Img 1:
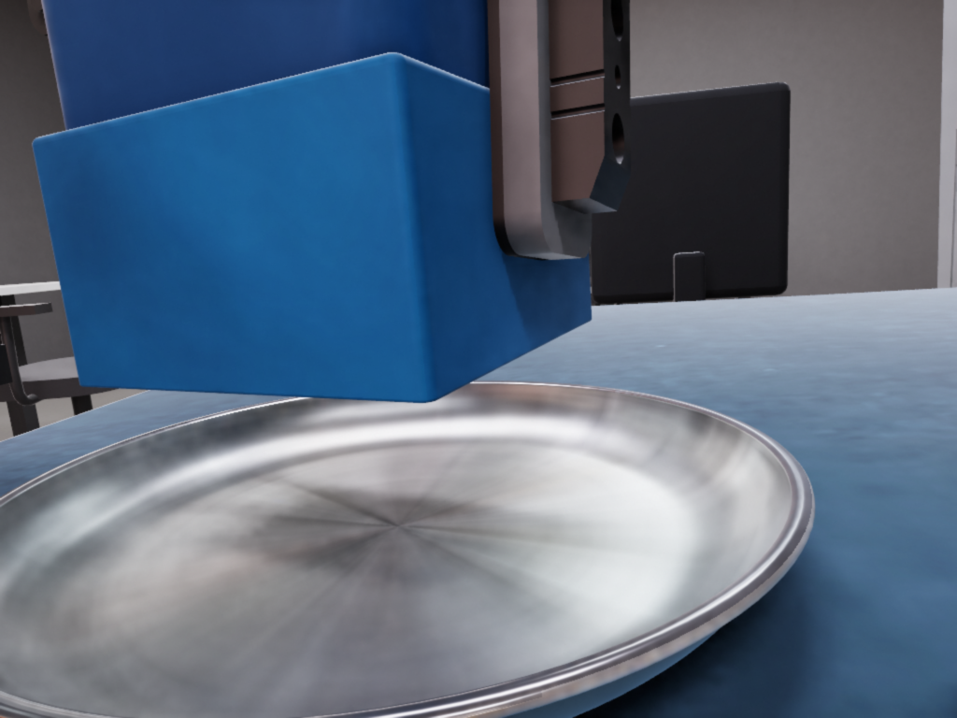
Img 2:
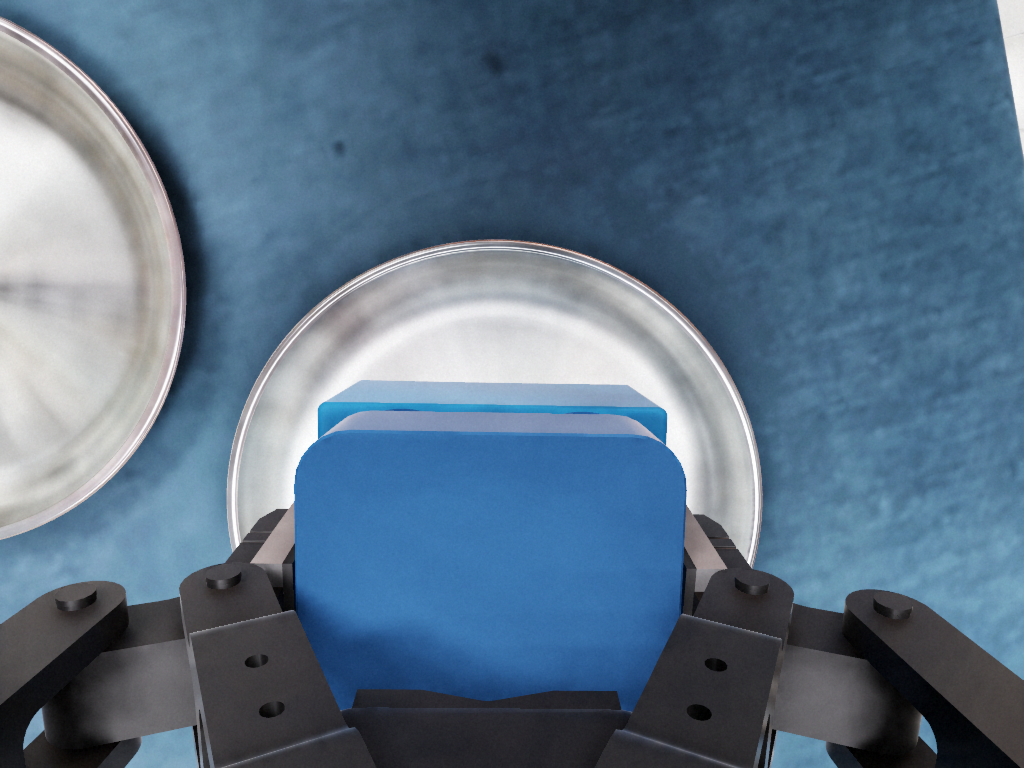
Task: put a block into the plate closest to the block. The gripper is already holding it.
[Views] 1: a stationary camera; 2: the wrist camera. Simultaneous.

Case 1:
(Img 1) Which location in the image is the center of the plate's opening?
(392, 461)
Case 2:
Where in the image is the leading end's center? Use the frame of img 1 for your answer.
(366, 349)
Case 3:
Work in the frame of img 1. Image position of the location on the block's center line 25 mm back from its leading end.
(349, 200)
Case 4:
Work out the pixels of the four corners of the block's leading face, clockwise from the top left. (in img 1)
(75, 387), (336, 324), (594, 319), (430, 404)
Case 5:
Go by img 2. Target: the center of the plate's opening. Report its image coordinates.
(496, 512)
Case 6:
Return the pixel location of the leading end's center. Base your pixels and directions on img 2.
(492, 516)
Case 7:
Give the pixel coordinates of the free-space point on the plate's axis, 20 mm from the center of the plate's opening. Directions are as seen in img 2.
(496, 537)
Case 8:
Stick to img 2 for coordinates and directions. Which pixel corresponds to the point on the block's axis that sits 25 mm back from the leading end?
(491, 554)
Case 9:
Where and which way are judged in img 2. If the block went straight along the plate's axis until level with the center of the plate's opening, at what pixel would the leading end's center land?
(493, 490)
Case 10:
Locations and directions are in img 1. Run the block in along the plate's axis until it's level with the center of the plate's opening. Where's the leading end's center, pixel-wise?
(378, 472)
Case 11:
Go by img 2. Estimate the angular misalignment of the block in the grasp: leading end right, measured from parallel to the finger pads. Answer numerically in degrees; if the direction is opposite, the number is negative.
0
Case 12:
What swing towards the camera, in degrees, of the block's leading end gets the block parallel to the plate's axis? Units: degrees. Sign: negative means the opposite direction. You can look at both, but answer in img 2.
+1
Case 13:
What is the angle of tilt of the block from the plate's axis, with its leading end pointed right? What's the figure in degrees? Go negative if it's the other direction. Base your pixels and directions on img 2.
0
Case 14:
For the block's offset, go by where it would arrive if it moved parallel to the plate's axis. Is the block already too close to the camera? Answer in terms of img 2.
Yes
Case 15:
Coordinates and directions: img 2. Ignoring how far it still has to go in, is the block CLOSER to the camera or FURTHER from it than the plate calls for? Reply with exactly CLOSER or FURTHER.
CLOSER
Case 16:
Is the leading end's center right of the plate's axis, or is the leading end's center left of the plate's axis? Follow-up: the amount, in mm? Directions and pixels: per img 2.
1.1 mm left
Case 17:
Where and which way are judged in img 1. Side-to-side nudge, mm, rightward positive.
2.6 mm
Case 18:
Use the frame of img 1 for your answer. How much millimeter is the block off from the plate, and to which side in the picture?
2.6 mm to the left
